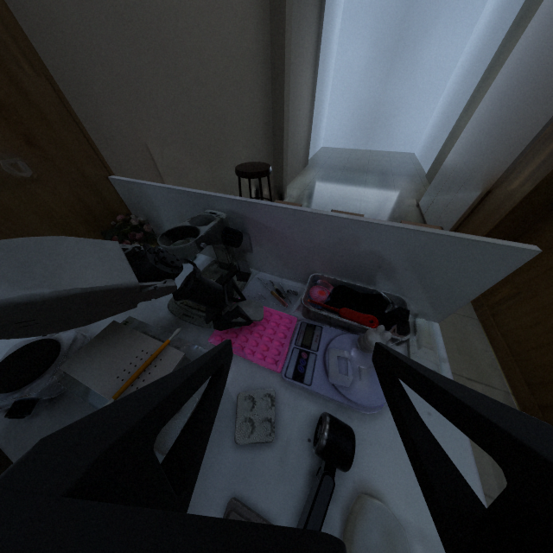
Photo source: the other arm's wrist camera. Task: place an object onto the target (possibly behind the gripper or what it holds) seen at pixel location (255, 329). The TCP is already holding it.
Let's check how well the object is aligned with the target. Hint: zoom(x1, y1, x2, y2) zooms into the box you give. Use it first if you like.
zoom(170, 260, 350, 440)
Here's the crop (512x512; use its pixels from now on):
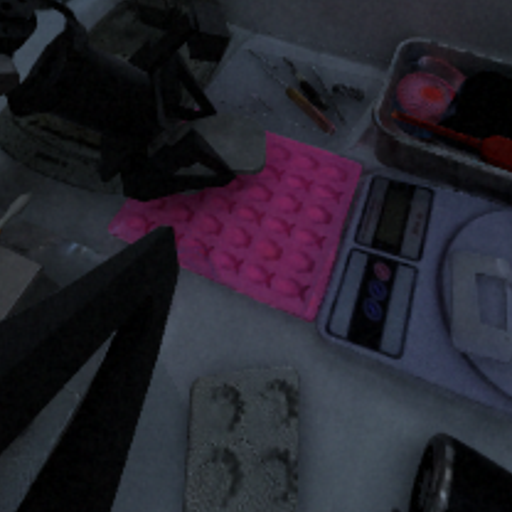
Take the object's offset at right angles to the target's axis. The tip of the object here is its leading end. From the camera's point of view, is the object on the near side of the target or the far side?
The far side.
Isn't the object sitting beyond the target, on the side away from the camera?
Yes
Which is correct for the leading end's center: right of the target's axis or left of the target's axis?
Left
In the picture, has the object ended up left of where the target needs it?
Yes
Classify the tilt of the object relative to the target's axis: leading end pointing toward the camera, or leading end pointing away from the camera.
Toward
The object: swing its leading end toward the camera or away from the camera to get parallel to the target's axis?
Away
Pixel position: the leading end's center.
[216, 153]
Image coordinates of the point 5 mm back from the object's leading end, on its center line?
[215, 150]
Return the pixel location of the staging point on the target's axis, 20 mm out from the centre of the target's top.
[239, 186]
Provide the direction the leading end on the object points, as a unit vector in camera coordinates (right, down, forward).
[0.07, 0.77, 0.63]
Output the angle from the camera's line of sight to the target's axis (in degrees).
26
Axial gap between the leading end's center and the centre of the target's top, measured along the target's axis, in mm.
Can't tell exactly from this far: probably 0 to 45 mm. A closer look would help.
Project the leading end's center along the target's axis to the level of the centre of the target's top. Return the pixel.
[220, 168]
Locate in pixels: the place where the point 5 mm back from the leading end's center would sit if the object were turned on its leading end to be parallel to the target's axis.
[215, 150]
